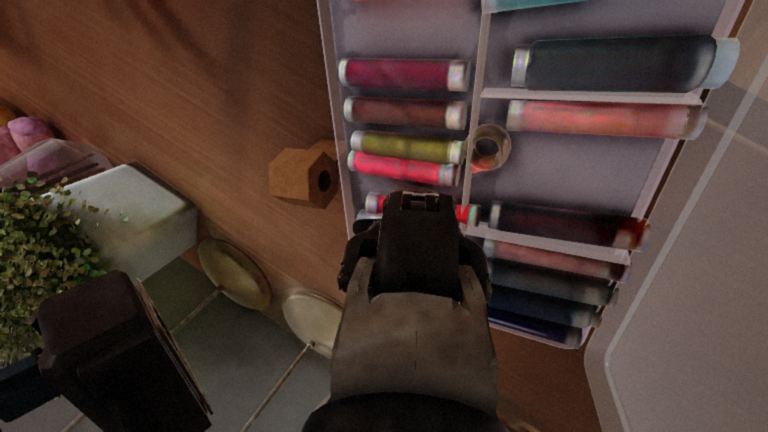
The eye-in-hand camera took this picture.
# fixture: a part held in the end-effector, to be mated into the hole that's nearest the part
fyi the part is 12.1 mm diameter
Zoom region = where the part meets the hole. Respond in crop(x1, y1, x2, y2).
crop(270, 140, 390, 260)
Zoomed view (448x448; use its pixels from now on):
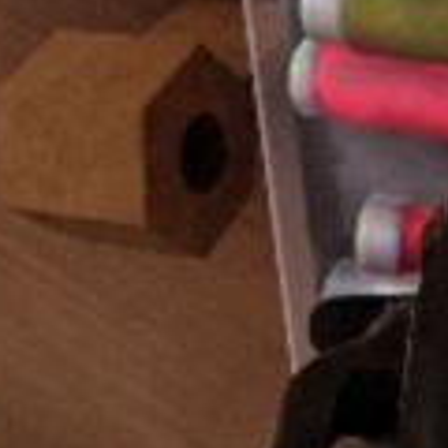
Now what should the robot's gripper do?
Swing the part's tail end 11.6° to the near side, pivoting on its leading end. Shift the part 9.3 mm toward the top of the picture. Then push it straight in.
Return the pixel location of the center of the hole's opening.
x=203, y=153
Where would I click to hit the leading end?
x=367, y=233
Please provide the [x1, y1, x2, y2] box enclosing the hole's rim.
[179, 112, 226, 194]
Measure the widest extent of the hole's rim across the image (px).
82 px
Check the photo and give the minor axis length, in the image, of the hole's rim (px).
47 px
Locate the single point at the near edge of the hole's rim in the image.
x=179, y=149
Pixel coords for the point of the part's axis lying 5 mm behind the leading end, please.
x=398, y=236
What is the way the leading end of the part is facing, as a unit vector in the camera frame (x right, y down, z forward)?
[-0.97, -0.13, 0.20]
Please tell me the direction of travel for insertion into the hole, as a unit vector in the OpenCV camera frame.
[-0.91, -0.14, 0.39]
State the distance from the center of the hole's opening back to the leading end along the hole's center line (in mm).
31.8 mm
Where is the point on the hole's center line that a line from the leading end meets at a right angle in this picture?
x=374, y=173
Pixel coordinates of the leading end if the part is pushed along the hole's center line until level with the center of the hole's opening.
x=197, y=209
